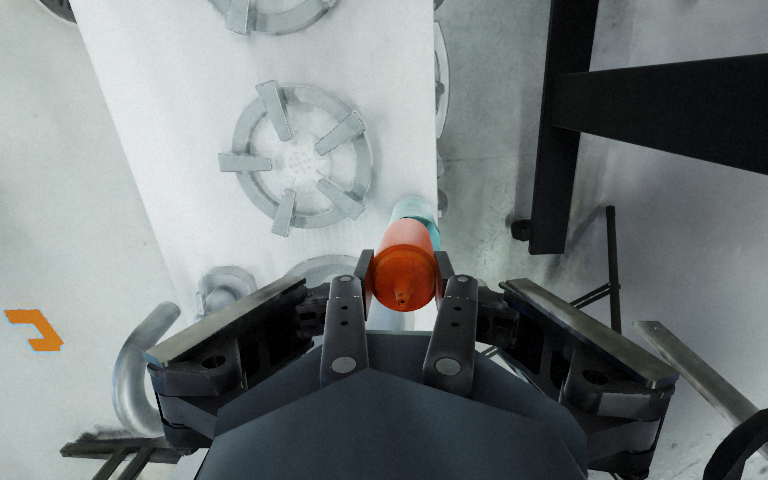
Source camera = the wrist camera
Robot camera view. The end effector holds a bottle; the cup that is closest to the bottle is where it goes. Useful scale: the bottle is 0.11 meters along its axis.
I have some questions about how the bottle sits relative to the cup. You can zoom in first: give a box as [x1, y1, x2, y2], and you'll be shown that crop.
[270, 190, 510, 430]
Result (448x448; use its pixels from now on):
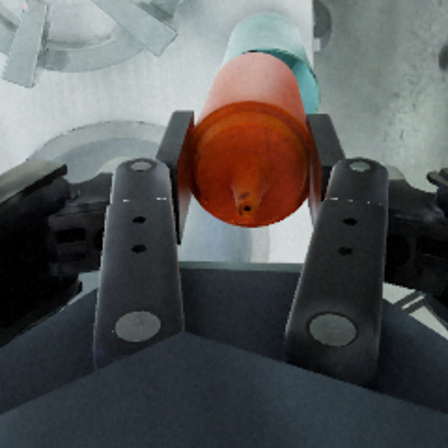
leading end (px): [255, 95]
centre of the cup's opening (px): [265, 99]
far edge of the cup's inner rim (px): [265, 145]
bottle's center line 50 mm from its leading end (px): [252, 130]
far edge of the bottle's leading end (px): [255, 137]
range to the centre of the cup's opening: 28.3 cm
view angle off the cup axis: 24 degrees
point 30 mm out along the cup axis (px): [266, 130]
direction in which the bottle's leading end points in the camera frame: [0.08, -0.22, 0.97]
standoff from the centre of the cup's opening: 27 mm
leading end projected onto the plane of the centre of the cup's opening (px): [255, 69]
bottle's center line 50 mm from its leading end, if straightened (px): [253, 158]
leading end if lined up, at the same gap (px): [266, 127]
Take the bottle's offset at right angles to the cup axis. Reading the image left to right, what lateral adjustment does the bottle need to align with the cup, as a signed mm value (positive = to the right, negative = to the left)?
+4 mm
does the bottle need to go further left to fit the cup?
no
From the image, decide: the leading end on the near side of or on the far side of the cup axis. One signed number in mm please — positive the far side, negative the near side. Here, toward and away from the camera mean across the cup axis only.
-14
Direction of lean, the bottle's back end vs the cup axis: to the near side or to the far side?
near side
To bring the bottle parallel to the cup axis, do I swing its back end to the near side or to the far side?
far side
